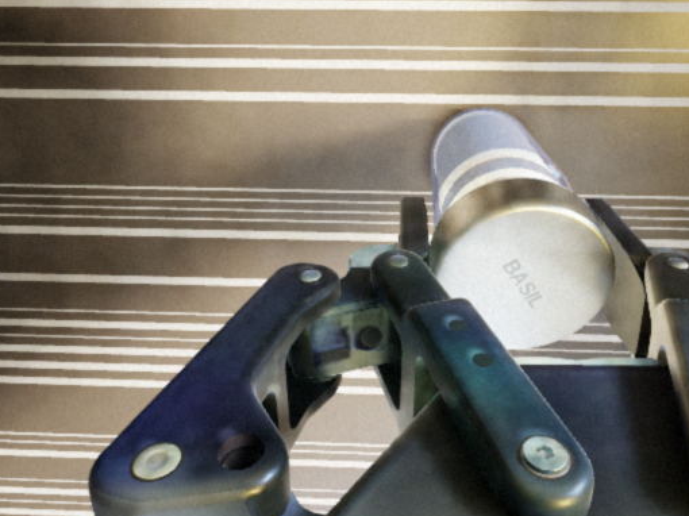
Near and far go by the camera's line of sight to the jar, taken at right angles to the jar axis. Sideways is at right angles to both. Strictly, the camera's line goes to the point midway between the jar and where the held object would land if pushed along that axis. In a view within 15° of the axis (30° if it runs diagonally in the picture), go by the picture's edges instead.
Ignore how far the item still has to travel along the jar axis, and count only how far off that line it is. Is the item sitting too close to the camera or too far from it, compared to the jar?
Too close
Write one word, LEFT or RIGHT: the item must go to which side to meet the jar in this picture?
RIGHT
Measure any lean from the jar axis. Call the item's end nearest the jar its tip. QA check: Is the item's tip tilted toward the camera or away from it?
The tip is tilted 13° toward the camera.
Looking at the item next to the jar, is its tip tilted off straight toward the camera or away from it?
Its tip is tilted off toward the camera.
